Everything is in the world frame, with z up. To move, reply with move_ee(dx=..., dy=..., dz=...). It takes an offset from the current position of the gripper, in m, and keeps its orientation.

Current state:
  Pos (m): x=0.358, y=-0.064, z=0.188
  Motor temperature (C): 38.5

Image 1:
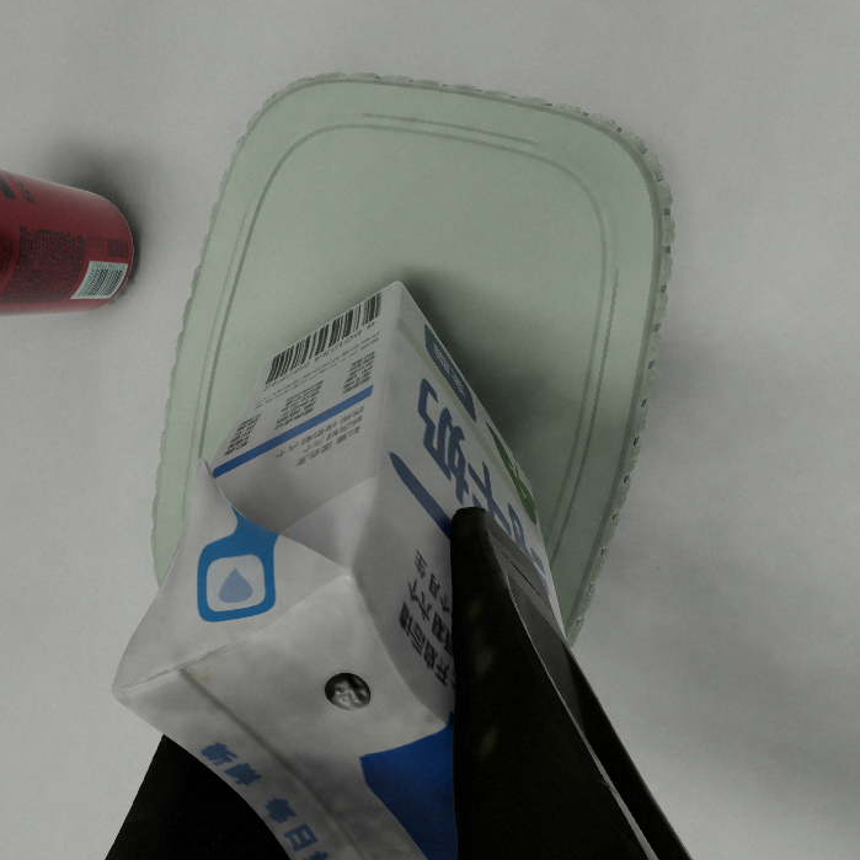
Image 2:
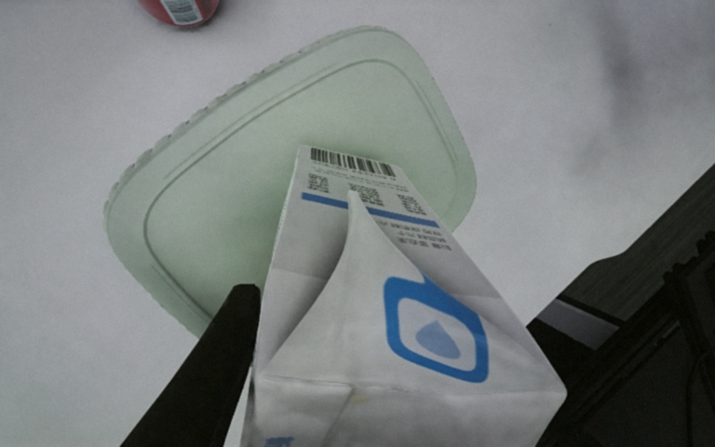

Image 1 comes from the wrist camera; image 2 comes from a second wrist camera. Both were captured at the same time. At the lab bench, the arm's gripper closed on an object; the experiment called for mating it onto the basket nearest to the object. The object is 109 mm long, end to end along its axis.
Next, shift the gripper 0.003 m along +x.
move_ee(dx=0.003, dy=0.000, dz=0.000)
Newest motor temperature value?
38.5 C
